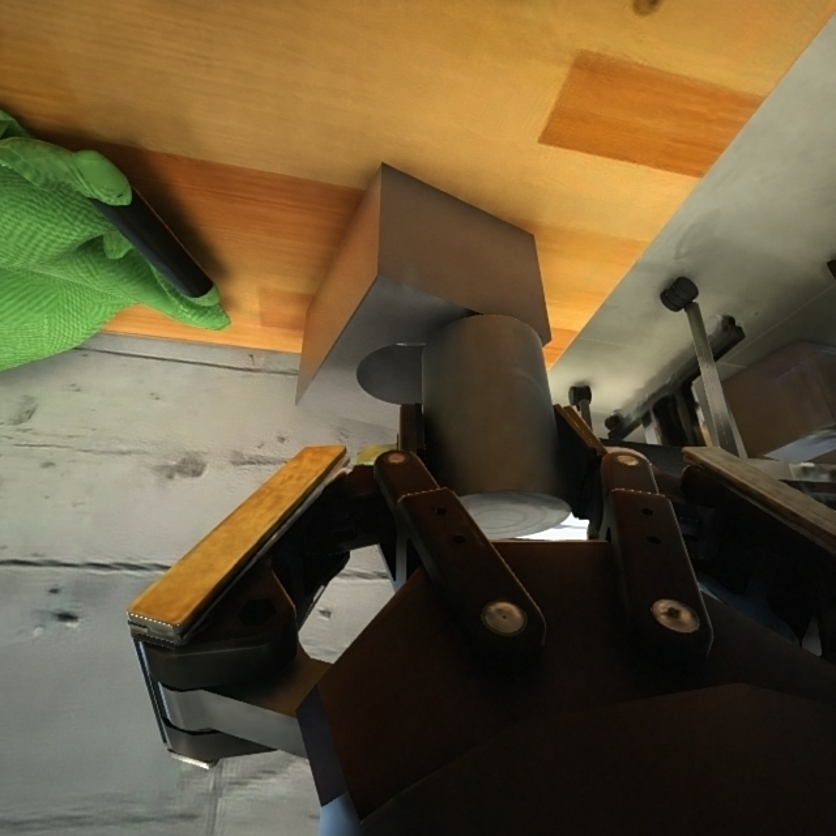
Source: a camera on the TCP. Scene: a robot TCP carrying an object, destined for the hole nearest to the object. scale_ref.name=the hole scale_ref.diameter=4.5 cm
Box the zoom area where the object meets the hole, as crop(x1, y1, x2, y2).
crop(260, 160, 670, 570)
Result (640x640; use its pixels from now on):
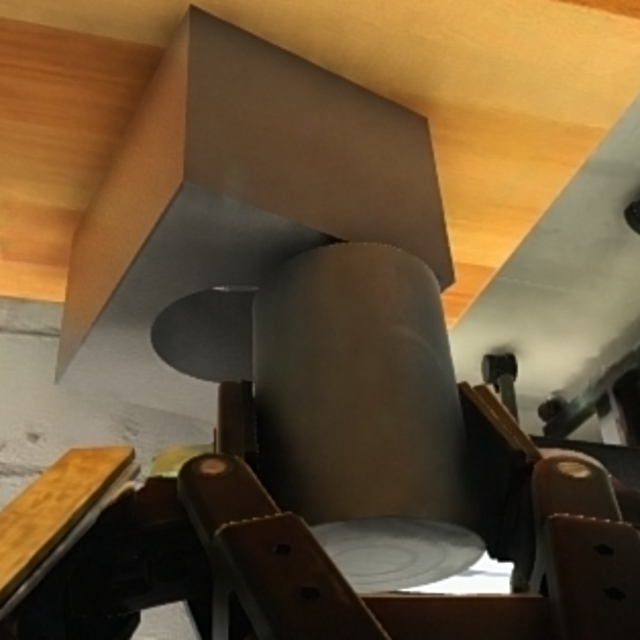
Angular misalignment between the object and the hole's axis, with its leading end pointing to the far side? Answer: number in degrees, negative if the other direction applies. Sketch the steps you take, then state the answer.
Leading end at [345, 305]
50 mm back along its center line: [364, 506]
If it were straight, that would be at [362, 509]
The difference has a component of 3.3 px to the near side
At about 1.83 px/mm, that's 3.3 / 1.83 = 1.8 mm
Its tail end leans asin(1.8 / 50) = 2° that way, so its leading end points to the far side
Final answer: 2
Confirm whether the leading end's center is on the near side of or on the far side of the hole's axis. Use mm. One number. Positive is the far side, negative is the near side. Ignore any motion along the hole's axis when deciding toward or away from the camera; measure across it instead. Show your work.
Leading end at [345, 305], hole at [239, 340]
Gap along the axis ≈ 3.4 mm
Pushed straight in, it lands at [344, 293]
Its miss has a component of 41.4 px to the near side
Scale that way ≈ 2.36 px/mm
Offset = 41.4 / 2.36 = 17.5 mm
Final answer: -17.5
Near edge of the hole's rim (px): [231, 286]
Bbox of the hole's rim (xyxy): [150, 286, 327, 384]
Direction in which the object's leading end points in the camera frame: [-0.01, -0.86, 0.51]
